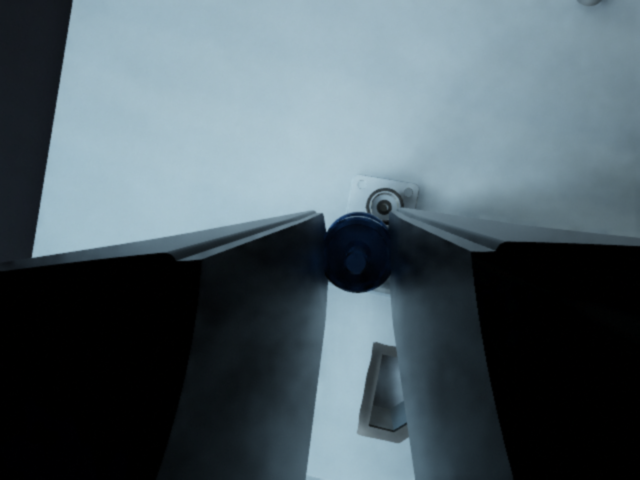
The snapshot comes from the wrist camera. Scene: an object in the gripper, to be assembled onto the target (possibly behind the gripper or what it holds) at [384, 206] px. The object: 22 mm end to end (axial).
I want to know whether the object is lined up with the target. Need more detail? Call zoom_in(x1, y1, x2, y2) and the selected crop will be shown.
zoom_in(260, 170, 440, 350)
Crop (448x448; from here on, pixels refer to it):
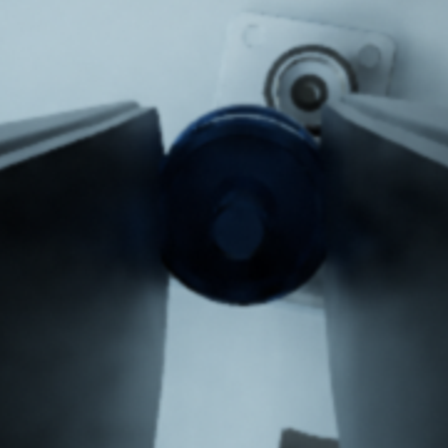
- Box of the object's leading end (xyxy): [162, 103, 329, 268]
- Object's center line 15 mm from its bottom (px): (240, 214)
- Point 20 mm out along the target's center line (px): (332, 65)
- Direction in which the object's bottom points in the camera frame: [0.13, -0.10, 0.99]
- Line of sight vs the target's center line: 6 degrees

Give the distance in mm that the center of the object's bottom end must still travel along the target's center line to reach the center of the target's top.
Can't tell exactly from nearly end-on: roughly 4 to 15 mm. A side view would help.
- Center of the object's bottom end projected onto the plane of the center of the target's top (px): (245, 185)
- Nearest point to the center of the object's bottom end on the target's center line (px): (317, 82)

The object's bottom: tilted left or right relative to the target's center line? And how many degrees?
1 degree right

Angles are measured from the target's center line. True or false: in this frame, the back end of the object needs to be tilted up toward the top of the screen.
True

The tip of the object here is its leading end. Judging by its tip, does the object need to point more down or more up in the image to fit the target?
down

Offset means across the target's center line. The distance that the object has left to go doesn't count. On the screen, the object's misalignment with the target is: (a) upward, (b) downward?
(b) downward

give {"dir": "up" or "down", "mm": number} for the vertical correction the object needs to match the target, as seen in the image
{"dir": "up", "mm": 8.5}
